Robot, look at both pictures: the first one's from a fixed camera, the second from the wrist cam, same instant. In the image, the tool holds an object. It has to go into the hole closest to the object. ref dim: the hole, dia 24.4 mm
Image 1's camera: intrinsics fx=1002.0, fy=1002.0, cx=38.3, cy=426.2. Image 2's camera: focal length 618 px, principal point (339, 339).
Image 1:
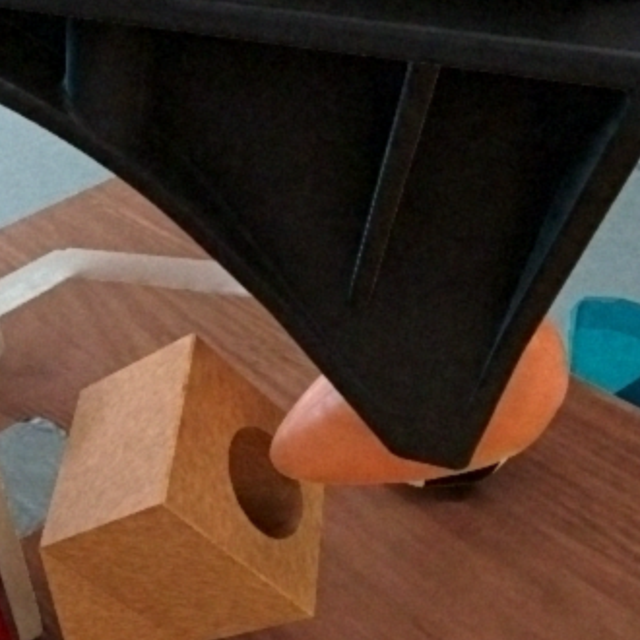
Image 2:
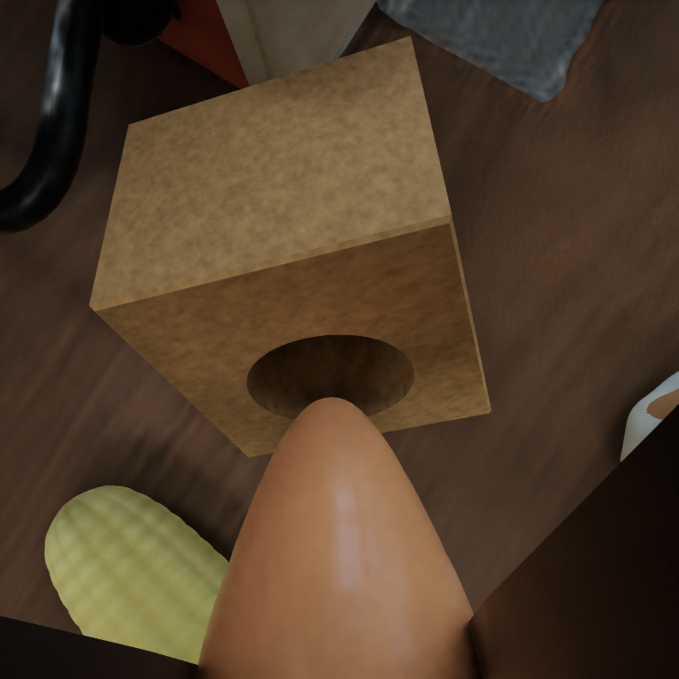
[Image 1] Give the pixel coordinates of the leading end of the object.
(276, 461)
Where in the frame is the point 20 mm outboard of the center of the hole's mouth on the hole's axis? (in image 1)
(349, 452)
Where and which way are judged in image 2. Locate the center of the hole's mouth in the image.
(331, 383)
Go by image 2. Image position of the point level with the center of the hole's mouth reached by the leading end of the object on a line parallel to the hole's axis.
(328, 369)
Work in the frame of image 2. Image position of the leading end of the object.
(330, 403)
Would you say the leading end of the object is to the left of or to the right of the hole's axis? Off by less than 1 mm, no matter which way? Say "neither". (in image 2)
neither
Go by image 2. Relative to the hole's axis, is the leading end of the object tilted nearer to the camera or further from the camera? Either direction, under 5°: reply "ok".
ok
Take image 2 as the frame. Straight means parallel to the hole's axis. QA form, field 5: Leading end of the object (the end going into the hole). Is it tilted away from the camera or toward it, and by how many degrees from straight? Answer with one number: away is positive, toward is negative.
4°
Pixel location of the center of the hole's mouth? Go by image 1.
(266, 481)
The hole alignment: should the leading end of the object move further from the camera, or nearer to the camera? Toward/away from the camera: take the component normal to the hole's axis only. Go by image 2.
Further
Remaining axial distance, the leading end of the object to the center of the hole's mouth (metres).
0.005 m
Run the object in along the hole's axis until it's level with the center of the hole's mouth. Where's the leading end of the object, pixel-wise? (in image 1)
(255, 469)
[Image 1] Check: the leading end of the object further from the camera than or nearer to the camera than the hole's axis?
Nearer
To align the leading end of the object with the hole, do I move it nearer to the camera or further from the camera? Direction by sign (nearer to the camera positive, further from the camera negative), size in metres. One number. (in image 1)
-0.002
